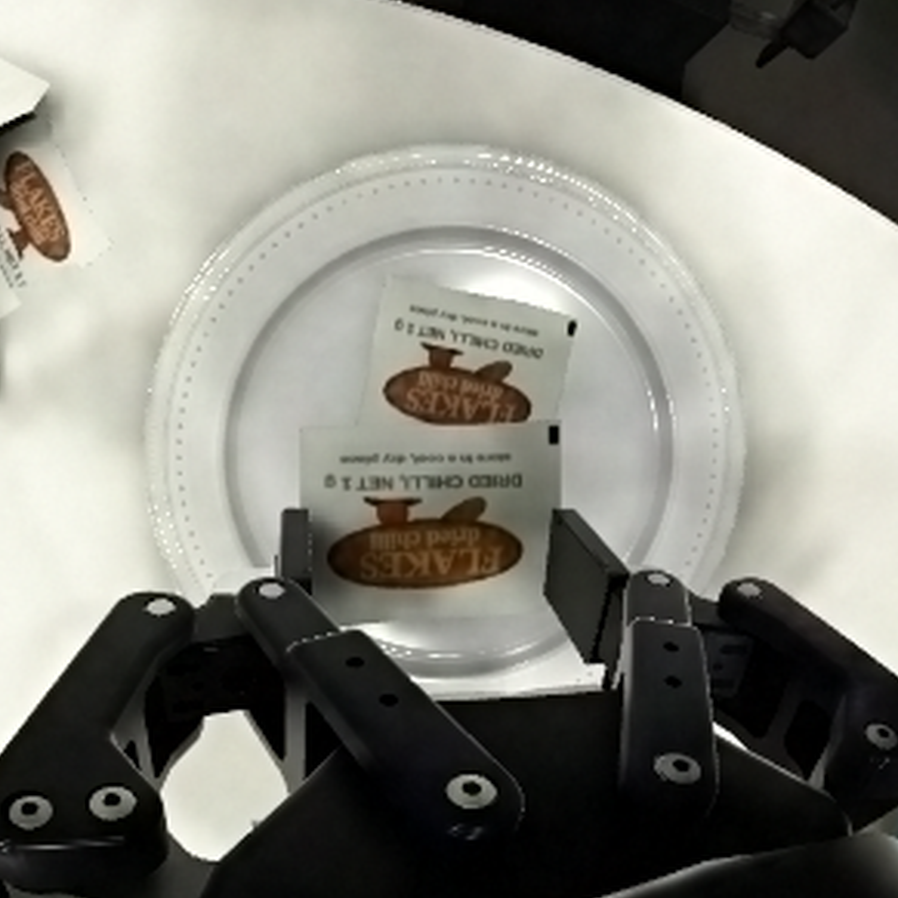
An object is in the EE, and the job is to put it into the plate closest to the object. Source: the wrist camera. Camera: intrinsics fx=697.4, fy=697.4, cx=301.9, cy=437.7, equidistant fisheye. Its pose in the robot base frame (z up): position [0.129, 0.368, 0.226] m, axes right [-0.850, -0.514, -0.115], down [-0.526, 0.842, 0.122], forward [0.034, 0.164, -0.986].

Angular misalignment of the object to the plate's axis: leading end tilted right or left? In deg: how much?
left, 7.1 deg
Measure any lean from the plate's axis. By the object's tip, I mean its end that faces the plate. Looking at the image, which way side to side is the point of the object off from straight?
Left
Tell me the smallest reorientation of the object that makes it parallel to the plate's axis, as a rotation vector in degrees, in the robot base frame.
[-7, 4, 0]
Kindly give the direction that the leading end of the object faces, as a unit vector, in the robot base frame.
[0.07, 0.12, -0.99]
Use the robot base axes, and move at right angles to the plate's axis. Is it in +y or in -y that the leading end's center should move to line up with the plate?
-y
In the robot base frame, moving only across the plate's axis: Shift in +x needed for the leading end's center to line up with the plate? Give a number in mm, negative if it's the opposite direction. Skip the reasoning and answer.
-5
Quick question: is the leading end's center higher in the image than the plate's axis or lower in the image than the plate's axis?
lower
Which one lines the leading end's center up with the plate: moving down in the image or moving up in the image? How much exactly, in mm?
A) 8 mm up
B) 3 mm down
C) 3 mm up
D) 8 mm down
A
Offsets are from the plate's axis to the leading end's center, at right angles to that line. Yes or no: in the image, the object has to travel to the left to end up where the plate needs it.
No
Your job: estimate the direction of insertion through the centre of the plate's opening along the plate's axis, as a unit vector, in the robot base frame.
[0.00, 0.00, -1.00]
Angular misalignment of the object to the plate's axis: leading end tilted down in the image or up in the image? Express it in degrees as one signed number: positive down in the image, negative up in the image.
3.9
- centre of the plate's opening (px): (457, 465)
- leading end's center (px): (432, 524)
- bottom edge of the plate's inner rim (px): (441, 731)
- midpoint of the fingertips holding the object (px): (427, 536)
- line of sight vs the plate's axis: 11.1 deg
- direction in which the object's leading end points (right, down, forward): [-0.01, -0.05, 1.00]
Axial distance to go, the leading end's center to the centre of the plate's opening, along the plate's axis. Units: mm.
Hard to tell when looking along the axis: about 33 to 55 mm. A look from the side would settle it.
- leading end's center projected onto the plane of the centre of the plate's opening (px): (422, 490)
